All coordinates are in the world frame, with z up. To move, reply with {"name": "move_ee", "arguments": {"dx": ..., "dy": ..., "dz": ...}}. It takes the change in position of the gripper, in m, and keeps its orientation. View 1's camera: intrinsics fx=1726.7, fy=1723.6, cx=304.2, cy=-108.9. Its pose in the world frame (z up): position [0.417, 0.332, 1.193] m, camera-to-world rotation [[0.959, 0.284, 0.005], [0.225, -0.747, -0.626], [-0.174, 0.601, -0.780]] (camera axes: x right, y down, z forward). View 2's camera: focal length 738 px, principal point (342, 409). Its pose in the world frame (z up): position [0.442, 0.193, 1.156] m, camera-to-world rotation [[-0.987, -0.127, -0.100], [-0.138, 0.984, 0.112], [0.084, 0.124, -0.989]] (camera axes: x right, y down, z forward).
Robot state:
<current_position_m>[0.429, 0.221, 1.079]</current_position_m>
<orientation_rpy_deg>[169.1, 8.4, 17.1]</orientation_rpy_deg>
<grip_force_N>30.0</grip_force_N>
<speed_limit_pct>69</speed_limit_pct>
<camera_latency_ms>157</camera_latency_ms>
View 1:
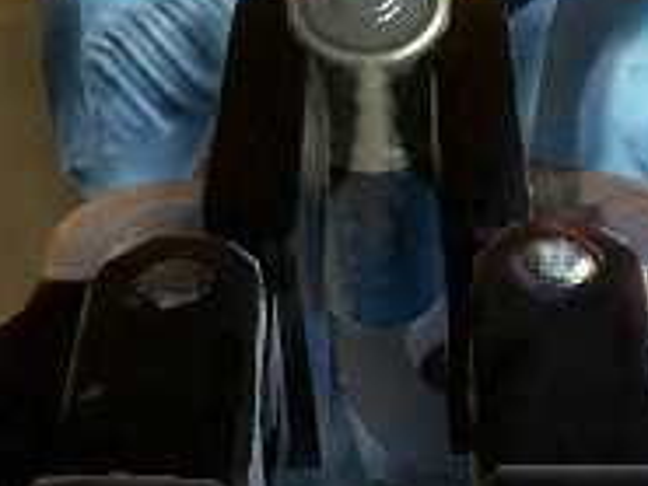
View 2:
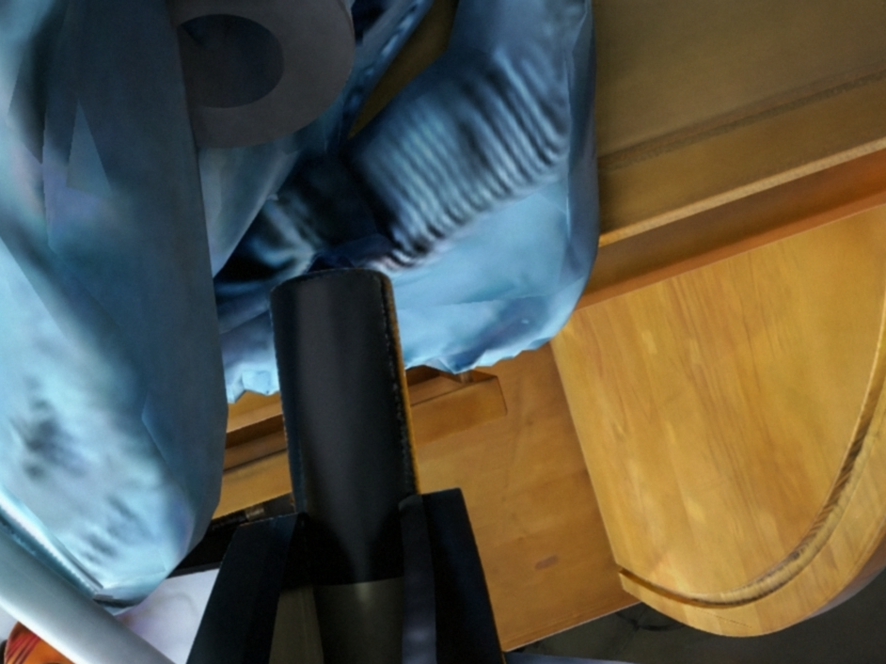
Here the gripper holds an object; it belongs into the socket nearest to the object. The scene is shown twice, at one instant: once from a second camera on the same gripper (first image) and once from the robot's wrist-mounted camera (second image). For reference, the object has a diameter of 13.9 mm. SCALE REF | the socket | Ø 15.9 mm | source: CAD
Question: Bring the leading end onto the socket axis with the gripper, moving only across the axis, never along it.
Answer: {"name": "move_ee", "arguments": {"dx": 0.009, "dy": 0.003, "dz": -0.002}}
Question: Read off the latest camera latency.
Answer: 157 ms
